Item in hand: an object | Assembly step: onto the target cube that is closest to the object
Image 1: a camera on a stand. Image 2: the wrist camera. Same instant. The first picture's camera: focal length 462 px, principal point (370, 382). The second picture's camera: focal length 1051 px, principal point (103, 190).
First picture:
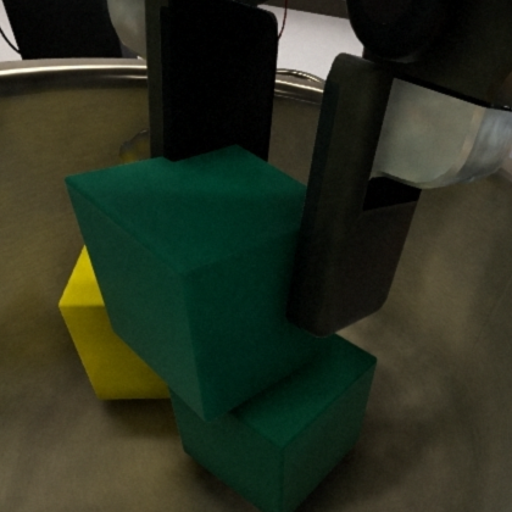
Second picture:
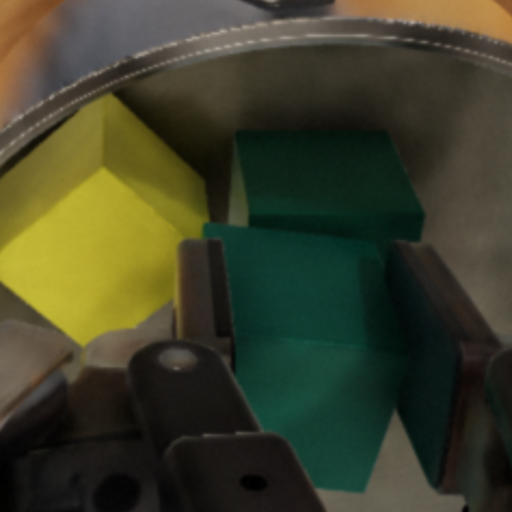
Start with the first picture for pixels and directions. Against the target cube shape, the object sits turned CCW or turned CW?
CW
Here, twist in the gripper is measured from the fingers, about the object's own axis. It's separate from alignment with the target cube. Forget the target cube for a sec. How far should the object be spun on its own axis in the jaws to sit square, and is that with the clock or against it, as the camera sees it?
5 degrees against the clock
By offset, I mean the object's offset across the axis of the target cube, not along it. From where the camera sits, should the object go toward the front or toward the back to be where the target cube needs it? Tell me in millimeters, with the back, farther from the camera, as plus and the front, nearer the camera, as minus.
-4.9 mm
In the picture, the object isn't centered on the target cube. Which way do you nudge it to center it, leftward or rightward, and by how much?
Rightward, 8.9 mm
